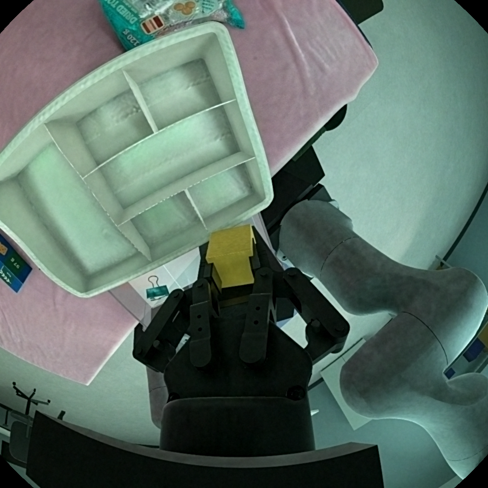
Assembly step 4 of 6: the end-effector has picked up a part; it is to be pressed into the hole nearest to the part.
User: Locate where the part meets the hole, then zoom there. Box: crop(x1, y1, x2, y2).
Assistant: crop(190, 230, 290, 330)
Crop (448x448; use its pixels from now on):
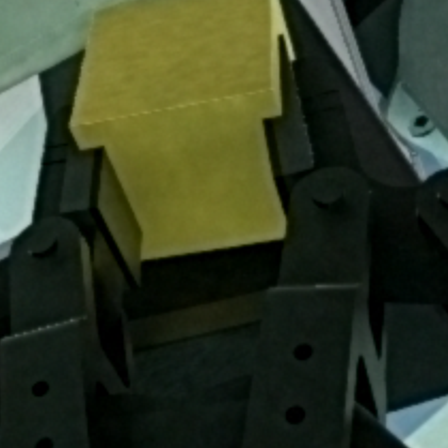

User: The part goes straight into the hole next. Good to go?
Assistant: Not yet. Swing the part's back end 11 degrees to the right and 4 degrees further from the camera, pivoting on its leading end. Turn it 17 degrees anticlockwise, as seen from its back end. Move the part 6.5 mm to the left and 3.6 mm nearer to the camera. Then guide it straight in.

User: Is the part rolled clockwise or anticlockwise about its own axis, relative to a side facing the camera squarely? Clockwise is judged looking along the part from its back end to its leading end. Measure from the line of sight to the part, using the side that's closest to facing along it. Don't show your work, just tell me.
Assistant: Clockwise
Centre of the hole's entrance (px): (198, 237)
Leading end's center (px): (225, 182)
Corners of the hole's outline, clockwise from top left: (96, 200), (261, 165), (314, 277), (125, 321)
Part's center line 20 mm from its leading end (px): (198, 107)
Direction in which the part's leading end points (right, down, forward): [0.24, 0.77, 0.59]

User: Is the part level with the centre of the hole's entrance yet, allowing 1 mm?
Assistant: No
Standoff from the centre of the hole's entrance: 10.9 mm
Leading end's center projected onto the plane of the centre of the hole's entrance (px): (229, 222)
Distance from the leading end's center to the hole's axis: 7.4 mm
